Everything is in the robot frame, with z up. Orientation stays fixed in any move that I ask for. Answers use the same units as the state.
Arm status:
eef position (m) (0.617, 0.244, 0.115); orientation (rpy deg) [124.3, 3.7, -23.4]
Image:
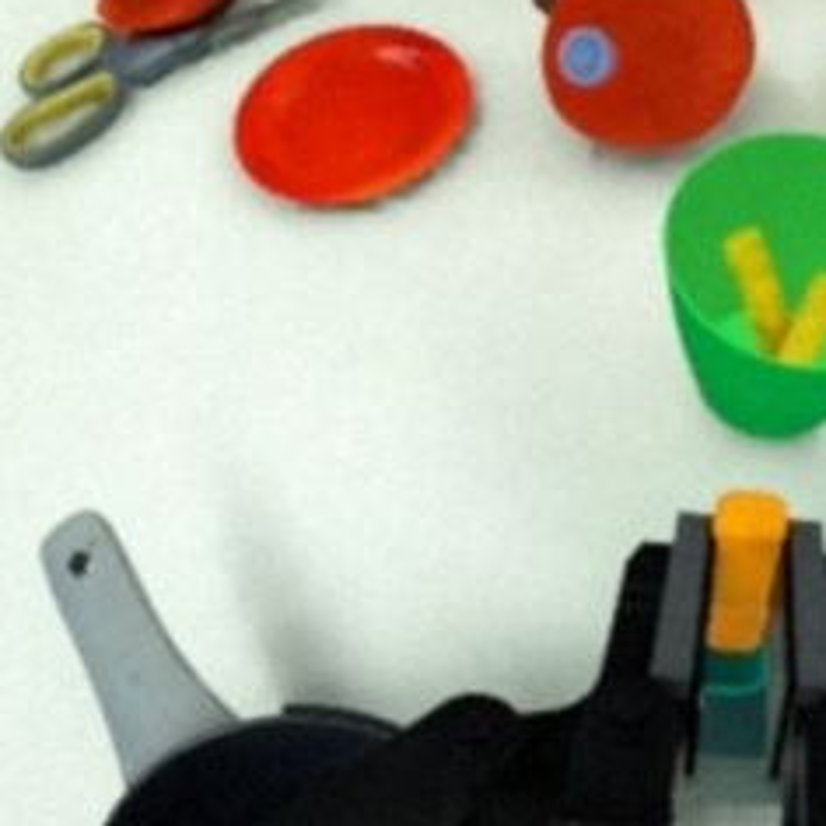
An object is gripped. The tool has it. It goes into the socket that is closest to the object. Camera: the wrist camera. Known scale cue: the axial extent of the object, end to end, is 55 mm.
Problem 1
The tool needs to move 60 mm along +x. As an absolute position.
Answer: (0.677, 0.244, 0.115)
